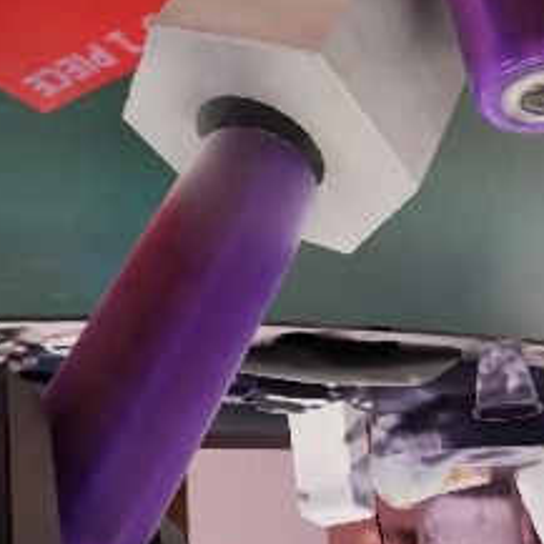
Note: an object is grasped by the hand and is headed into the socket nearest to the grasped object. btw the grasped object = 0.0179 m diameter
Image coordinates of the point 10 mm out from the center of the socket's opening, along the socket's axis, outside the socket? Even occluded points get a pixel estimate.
(229, 198)

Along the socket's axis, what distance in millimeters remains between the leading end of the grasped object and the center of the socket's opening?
3 mm

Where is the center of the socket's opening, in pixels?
(259, 147)

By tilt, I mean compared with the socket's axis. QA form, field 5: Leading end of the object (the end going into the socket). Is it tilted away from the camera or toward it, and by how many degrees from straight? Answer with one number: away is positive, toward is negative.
12°

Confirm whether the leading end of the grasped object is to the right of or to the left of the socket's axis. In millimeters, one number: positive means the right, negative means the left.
2

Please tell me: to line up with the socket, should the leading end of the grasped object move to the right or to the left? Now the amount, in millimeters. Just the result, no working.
left, 2 mm

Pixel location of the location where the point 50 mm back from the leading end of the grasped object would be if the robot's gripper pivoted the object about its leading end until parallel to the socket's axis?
(80, 480)

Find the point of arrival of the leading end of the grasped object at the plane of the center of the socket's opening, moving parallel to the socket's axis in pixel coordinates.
(267, 159)

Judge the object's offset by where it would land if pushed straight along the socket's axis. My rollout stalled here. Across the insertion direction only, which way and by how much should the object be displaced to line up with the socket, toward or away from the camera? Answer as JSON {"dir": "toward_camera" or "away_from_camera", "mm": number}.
{"dir": "toward_camera", "mm": 2}

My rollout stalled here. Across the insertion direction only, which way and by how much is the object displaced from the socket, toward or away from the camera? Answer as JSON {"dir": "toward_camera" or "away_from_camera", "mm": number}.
{"dir": "away_from_camera", "mm": 2}

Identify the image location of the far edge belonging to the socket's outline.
(241, 179)

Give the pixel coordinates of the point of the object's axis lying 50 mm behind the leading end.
(99, 458)

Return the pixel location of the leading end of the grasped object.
(258, 175)
